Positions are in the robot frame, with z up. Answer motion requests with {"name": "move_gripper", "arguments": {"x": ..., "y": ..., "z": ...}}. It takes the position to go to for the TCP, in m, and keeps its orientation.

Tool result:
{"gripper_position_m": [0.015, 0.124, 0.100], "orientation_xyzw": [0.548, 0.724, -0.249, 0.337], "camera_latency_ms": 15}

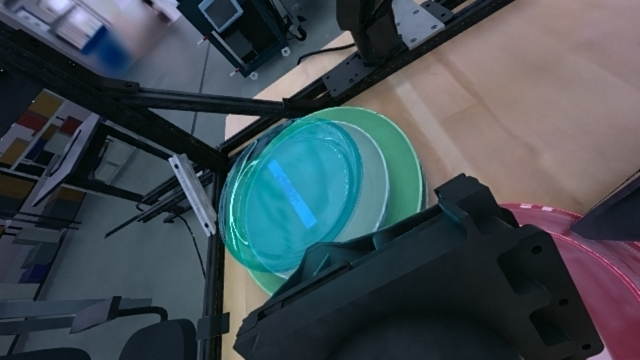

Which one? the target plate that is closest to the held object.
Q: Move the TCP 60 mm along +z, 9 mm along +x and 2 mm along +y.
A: {"name": "move_gripper", "arguments": {"x": 0.024, "y": 0.126, "z": 0.160}}
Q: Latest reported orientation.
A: [0.548, 0.724, -0.249, 0.337]
